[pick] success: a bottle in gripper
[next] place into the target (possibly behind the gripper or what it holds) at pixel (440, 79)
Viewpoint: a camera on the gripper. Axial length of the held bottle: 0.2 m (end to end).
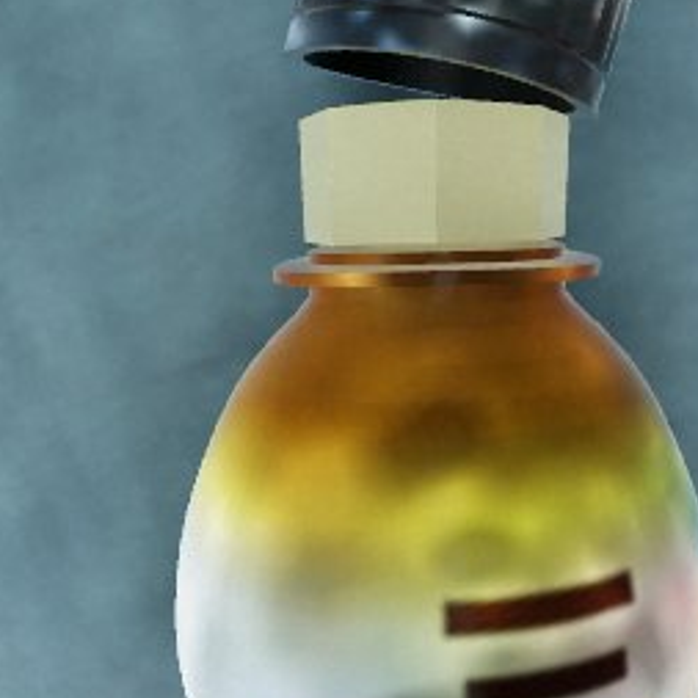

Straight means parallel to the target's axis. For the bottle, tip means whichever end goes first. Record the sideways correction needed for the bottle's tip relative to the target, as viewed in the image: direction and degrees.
Right, 14°

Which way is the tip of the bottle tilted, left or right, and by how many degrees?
Left, 14 degrees

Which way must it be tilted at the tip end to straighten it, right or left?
right
